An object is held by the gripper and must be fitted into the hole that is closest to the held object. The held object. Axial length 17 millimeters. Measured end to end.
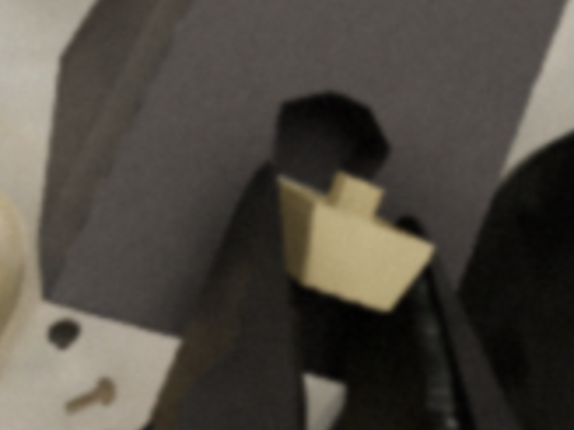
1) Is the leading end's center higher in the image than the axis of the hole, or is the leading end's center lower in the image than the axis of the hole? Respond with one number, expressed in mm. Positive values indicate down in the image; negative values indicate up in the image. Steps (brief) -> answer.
Leading end at (315, 212), hole at (330, 145)
Gap along the axis ≈ 2.8 mm
Pushed straight in, it lands at (308, 206)
Its miss has a component of 58.3 px down in the image
Scale that way ≈ 7.14 px/mm
Offset = 58.3 / 7.14 = 8.2 mm
Answer: +8.2
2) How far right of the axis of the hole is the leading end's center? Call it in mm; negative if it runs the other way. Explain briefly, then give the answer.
Leading end at (315, 212), hole at (330, 145)
Gap along the axis ≈ 2.8 mm
Pushed straight in, it lands at (308, 206)
Its miss has a component of 22.4 px left
Scale that way ≈ 6.74 px/mm
Offset = 22.4 / 6.74 = 3.3 mm
Answer: -3.3
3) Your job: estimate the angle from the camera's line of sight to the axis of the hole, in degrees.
25
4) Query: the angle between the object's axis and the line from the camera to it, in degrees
27
